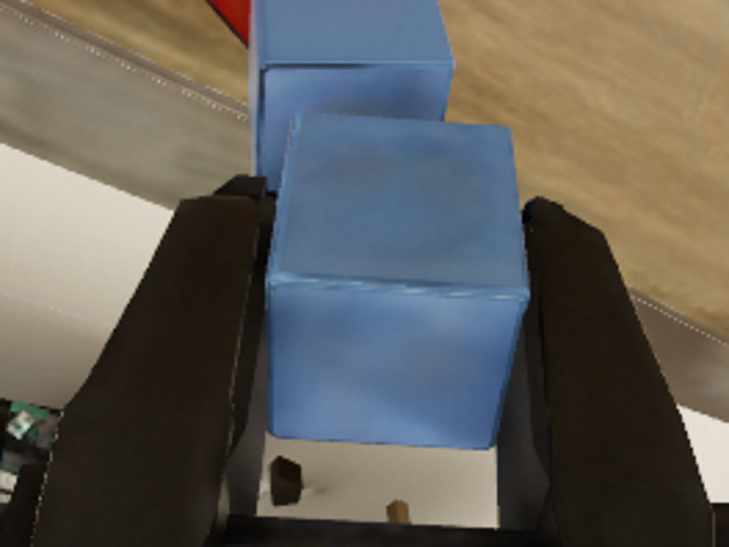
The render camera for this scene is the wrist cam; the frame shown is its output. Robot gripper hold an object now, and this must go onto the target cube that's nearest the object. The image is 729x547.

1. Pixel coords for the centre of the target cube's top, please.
(350, 140)

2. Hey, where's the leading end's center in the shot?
(394, 200)

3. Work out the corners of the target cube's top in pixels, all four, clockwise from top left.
(257, 63), (457, 62), (431, 205), (253, 210)

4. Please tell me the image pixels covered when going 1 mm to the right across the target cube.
6.7

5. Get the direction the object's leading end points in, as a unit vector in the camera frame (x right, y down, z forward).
[0.01, -0.58, 0.81]

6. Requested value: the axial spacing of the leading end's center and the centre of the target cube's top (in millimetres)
12.7

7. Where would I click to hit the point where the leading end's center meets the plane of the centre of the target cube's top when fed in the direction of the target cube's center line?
(383, 137)

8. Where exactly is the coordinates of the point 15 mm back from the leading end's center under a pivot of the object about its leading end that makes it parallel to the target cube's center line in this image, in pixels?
(409, 286)

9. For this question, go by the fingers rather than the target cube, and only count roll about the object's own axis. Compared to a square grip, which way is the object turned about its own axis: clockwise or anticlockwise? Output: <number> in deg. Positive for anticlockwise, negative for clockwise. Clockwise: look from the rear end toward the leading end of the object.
0

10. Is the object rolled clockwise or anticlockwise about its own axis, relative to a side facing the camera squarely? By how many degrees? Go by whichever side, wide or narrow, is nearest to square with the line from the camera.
3° clockwise

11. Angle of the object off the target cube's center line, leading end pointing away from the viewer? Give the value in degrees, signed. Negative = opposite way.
6

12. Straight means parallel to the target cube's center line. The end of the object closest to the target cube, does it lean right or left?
It leans right.

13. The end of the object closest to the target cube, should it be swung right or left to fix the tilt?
It should be swung left.

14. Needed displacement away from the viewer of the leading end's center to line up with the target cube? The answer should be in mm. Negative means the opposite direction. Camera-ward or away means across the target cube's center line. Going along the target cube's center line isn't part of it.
-0.6

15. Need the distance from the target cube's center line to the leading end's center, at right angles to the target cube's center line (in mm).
4.9
